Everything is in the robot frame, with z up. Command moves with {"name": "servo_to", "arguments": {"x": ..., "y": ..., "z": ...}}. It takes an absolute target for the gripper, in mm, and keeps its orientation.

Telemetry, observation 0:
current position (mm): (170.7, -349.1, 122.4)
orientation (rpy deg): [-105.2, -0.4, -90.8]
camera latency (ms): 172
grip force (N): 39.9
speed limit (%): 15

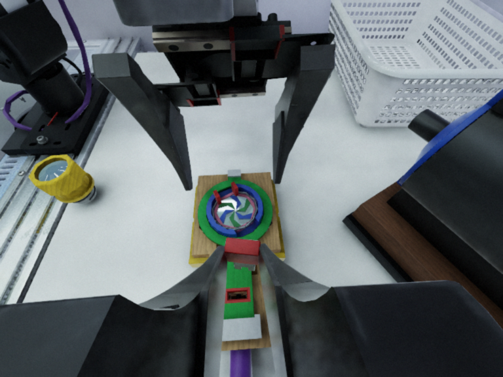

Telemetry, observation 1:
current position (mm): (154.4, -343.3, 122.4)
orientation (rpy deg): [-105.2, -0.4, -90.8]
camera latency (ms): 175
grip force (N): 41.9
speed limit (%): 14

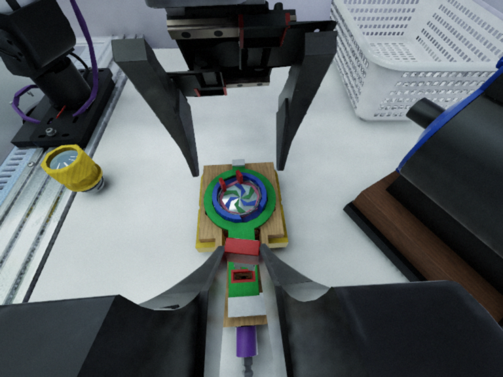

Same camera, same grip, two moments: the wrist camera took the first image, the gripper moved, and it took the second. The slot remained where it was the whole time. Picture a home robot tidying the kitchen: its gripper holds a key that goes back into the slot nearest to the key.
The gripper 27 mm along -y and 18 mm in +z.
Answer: {"name": "servo_to", "arguments": {"x": 154.4, "y": -370.3, "z": 140.4}}
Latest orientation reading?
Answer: [-105.2, -0.4, -90.8]
